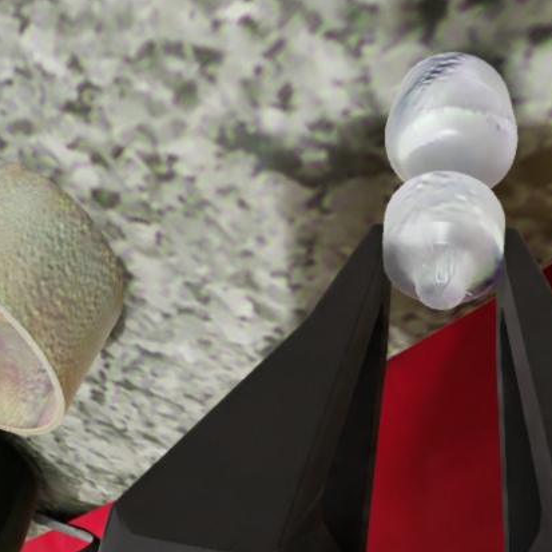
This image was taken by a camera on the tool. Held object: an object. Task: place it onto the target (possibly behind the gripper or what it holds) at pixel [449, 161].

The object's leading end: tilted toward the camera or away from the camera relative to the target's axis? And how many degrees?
Toward, 3°
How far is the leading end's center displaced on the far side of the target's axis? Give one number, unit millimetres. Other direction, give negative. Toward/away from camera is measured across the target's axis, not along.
3.6
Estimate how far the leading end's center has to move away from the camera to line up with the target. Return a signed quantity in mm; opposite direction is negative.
-3.6
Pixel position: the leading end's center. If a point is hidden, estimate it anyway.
(445, 218)
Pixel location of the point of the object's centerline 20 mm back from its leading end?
(441, 291)
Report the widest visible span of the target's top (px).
81 px
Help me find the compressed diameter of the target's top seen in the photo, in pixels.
70 px
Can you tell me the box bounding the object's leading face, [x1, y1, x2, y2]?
[385, 168, 504, 262]
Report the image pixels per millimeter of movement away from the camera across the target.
4.1
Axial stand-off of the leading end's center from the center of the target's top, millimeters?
15.6 mm
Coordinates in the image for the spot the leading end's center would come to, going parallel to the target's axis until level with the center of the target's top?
(447, 176)
